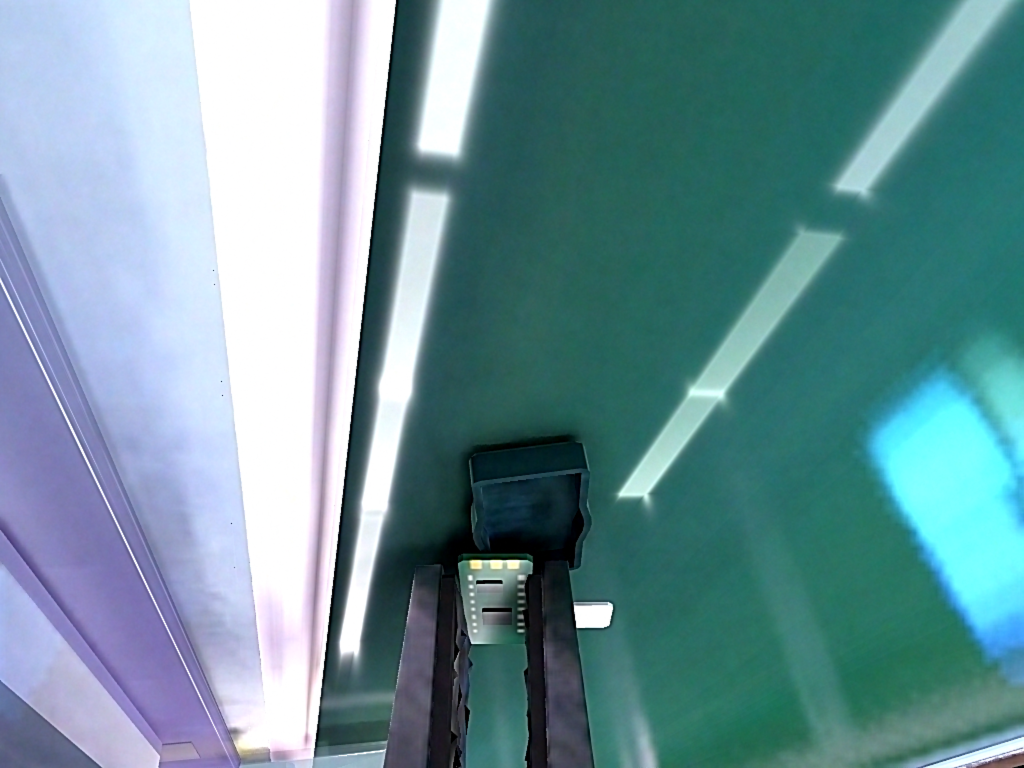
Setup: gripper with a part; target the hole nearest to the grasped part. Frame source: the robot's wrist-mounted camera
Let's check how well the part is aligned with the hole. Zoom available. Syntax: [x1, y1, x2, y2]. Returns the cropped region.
[310, 420, 650, 760]
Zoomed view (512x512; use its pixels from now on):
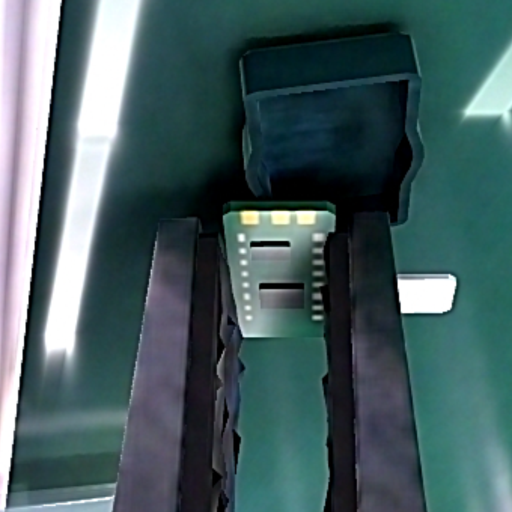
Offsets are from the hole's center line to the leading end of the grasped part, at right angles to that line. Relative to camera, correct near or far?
Near
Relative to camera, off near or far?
Far
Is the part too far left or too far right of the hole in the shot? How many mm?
Left, 6.8 mm
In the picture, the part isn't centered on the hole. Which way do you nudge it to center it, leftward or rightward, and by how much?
Rightward, 6.8 mm
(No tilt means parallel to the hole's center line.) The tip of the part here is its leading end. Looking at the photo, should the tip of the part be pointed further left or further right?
It should be pointed further left.
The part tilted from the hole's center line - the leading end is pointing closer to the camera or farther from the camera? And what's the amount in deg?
7° farther
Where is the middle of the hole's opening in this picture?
[335, 166]
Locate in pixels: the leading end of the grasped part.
[281, 269]
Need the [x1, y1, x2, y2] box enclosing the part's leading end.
[222, 200, 335, 327]
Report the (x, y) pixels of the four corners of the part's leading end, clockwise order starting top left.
[222, 200], [335, 200], [330, 327], [236, 327]
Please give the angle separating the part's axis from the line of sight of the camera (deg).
63
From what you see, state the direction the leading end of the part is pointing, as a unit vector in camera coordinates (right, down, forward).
[0.00, -0.73, 0.69]
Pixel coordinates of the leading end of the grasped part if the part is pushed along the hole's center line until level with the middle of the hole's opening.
[279, 247]
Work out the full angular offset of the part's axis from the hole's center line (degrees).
10
